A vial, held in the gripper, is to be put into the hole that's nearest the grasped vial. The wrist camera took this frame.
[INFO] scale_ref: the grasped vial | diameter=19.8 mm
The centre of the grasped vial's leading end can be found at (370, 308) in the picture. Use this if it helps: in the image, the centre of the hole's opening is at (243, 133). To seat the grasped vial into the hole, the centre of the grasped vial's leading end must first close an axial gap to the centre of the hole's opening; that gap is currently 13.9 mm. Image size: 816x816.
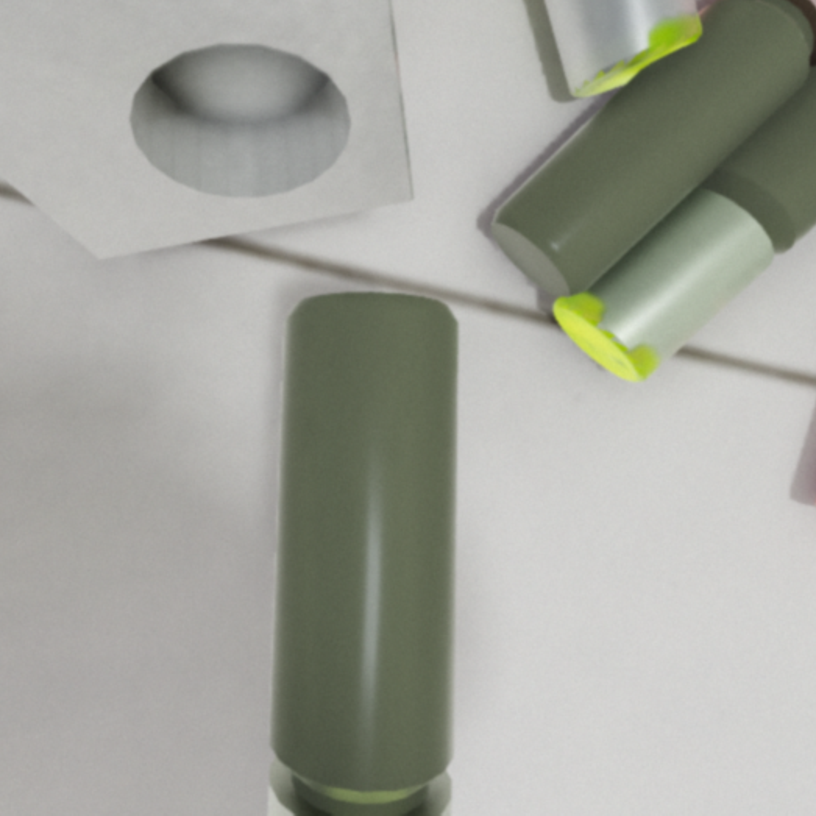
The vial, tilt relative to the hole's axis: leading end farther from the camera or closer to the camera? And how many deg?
14° closer
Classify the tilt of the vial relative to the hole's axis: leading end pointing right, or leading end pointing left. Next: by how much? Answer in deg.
6° right
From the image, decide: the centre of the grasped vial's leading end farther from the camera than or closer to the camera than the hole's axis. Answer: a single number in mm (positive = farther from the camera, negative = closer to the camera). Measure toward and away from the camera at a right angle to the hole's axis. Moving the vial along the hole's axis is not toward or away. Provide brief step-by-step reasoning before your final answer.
Leading end at (370, 308), hole at (243, 133)
Gap along the axis ≈ 13.9 mm
Pushed straight in, it lands at (358, 205)
Its miss has a component of 79.9 px farther from the camera
Scale that way ≈ 5.65 px/mm
Offset = 79.9 / 5.65 = 14.1 mm
Answer: +14.1
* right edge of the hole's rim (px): (351, 124)
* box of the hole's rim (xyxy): [130, 43, 351, 197]
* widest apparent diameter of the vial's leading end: 169 px
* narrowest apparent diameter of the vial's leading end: 32 px
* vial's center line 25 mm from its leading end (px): (365, 529)
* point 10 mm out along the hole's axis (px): (246, 219)
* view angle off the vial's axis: 79°
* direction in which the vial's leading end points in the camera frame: [0.03, -1.00, 0.09]
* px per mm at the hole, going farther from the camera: 7.0
